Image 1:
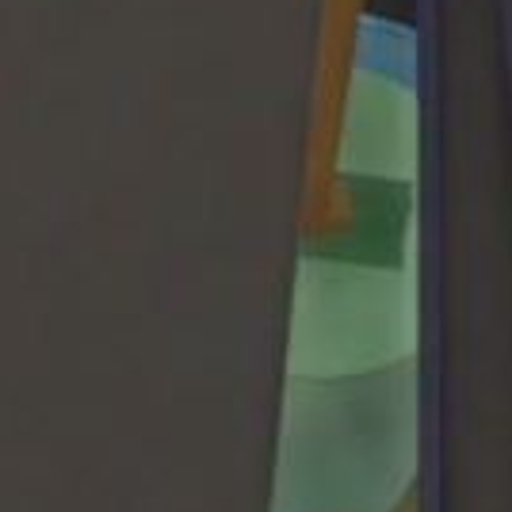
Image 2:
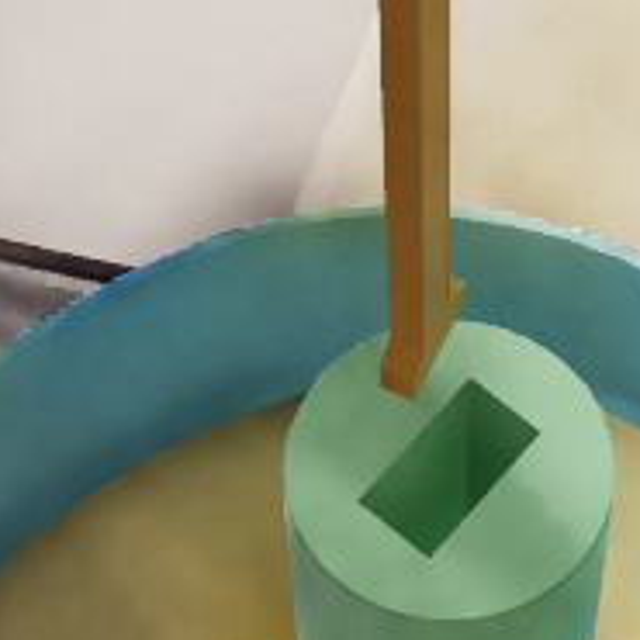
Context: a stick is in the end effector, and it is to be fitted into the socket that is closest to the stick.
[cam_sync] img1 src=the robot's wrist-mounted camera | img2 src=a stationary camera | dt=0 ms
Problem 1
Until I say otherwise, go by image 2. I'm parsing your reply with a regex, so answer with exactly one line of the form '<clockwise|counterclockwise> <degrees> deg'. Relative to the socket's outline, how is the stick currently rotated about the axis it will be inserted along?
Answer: counterclockwise 15 deg

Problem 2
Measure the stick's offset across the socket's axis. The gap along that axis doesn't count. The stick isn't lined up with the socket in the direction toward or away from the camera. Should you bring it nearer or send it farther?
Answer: Nearer

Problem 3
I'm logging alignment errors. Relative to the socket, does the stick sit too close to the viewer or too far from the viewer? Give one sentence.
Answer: It sits too far from the viewer.

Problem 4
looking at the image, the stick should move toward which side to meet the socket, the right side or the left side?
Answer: the right side

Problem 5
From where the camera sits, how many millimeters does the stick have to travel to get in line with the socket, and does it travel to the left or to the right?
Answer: 2 mm, to the right
